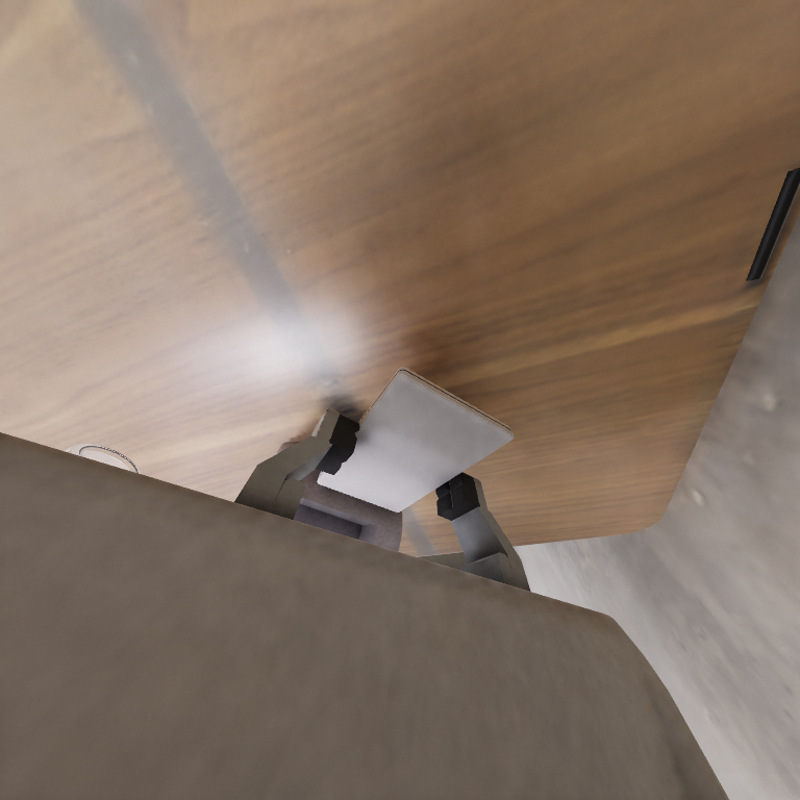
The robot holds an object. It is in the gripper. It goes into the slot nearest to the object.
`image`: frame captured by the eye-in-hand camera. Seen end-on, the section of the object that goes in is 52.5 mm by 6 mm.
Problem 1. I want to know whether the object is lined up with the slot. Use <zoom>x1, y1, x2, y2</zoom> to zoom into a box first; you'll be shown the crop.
<zoom>240, 250, 570, 580</zoom>
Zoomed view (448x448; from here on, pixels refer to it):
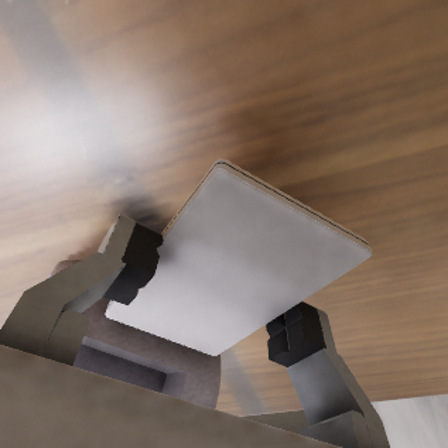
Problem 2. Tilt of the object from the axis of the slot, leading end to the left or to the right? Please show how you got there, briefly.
Leading end at [162, 332]
50 mm back along its center line: [234, 269]
If it were straight, that would be at [214, 310]
The difference has a component of 25.0 px to the right
At about 2.88 px/mm, that's 25.0 / 2.88 = 8.7 mm
Its tail end leans asin(8.7 / 50) = 10° that way, so its leading end points to the left
So: Left
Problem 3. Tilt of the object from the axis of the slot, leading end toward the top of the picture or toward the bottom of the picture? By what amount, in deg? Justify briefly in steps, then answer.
Leading end at [162, 332]
50 mm back along its center line: [234, 269]
If it were straight, that would be at [214, 310]
The difference has a component of 46.3 px toward the top of the picture
At about 3.22 px/mm, that's 46.3 / 3.22 = 14.4 mm
Its tail end leans asin(14.4 / 50) = 17° that way, so its leading end points toward the bottom of the picture
So: Down, 17 degrees
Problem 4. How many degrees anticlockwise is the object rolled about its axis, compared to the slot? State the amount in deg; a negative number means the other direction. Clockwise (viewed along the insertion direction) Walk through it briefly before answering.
Across its leading end, its midline runs from [105, 310] to [212, 351]
Matched to the slot, that would run from [106, 308] to [212, 353]
So it's rolled about 2° anticlockwise
So: 2
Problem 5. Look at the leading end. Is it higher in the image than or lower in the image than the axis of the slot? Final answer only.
Higher
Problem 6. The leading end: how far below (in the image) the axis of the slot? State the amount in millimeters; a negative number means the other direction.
-12.1
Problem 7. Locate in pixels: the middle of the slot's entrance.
[119, 365]
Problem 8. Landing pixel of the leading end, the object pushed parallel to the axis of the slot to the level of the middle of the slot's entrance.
[156, 334]
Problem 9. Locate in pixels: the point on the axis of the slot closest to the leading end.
[124, 364]
